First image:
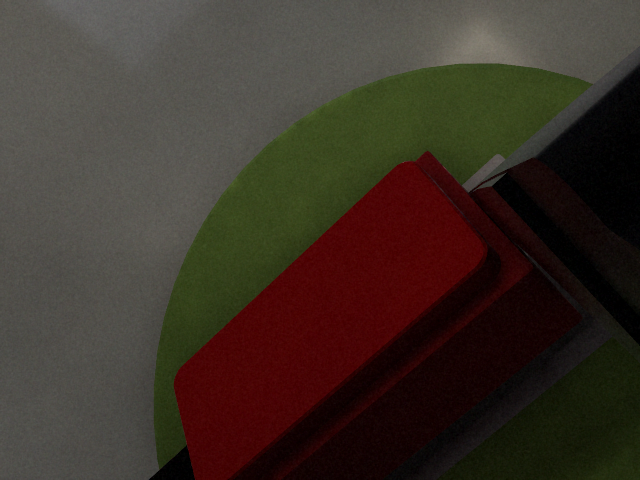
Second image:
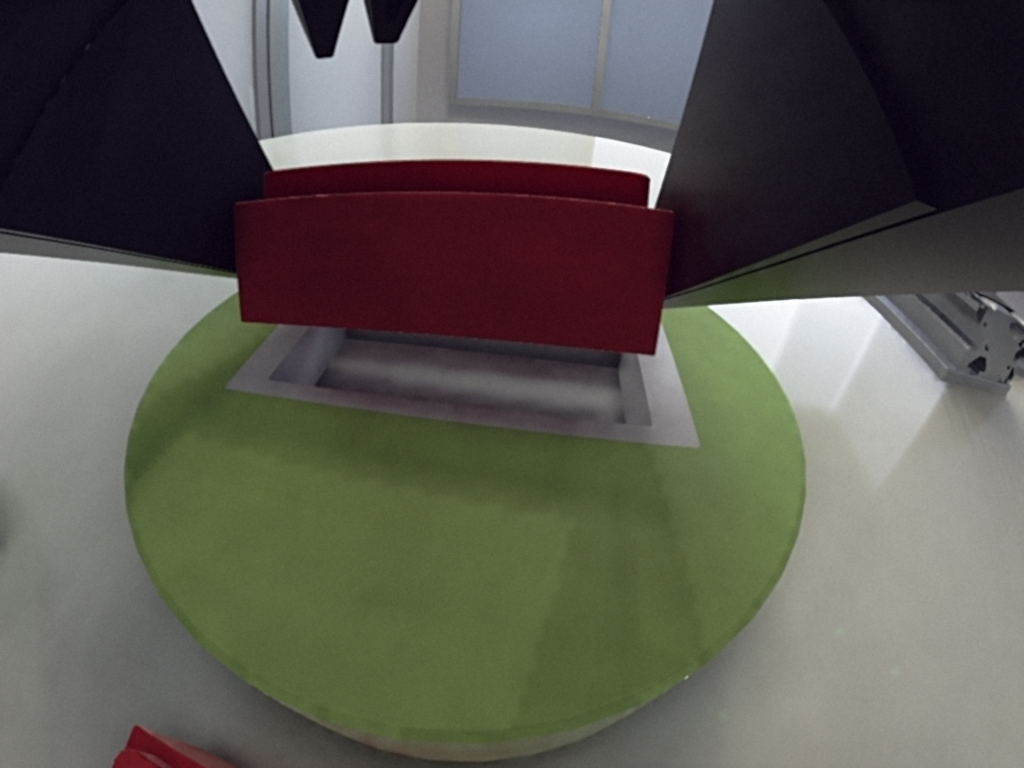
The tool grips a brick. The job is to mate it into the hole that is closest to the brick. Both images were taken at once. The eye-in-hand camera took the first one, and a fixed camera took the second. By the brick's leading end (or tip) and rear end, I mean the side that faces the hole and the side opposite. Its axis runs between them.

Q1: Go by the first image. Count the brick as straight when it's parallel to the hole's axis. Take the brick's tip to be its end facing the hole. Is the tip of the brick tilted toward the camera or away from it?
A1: toward
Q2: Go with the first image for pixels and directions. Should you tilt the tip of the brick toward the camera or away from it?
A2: away
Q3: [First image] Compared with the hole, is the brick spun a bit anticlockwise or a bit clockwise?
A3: clockwise
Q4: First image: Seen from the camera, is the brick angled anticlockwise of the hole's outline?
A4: No
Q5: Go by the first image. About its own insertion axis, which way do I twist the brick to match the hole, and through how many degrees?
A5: Counterclockwise, through 2 degrees.
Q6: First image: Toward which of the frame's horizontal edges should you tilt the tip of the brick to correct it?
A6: Toward the top edge
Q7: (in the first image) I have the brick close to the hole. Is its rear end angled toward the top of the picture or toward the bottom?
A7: Top
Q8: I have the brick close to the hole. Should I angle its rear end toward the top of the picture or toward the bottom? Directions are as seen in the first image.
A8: Bottom
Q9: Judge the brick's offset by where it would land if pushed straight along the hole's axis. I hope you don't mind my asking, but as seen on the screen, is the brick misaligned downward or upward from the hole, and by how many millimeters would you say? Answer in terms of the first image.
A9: Downward, 3.0 mm
